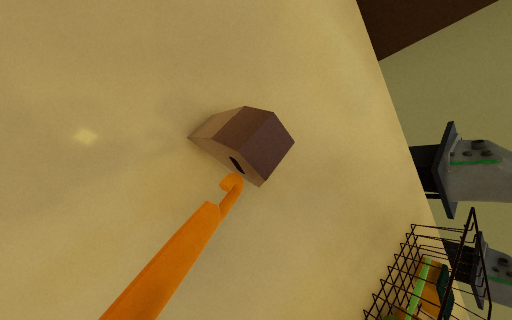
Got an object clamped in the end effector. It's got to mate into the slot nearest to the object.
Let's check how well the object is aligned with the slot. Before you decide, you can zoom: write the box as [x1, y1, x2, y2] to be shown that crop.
[110, 130, 290, 310]
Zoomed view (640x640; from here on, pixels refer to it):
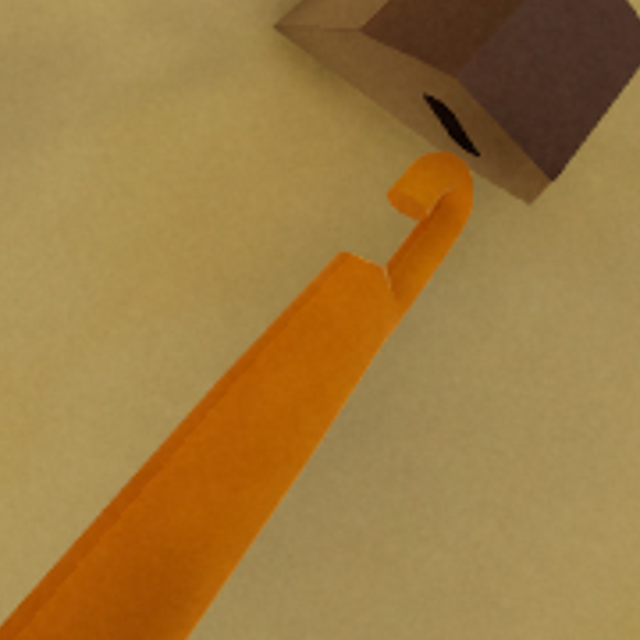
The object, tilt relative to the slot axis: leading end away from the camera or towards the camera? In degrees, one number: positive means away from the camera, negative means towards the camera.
23
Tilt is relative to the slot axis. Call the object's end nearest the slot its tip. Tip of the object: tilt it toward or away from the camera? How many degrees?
Toward, 23°
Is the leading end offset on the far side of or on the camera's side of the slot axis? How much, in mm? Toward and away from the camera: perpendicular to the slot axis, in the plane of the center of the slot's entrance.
Unclear from this view: probably between 9 mm to the camera's side and 2 mm to the far side. A closer look or another angle would help.
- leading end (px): (462, 169)
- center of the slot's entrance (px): (452, 126)
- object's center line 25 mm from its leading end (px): (367, 291)
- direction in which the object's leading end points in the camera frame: [0.44, -0.58, 0.69]
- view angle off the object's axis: 55°
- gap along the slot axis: 5 mm
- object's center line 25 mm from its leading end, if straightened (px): (356, 296)
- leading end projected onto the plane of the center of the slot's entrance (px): (482, 144)
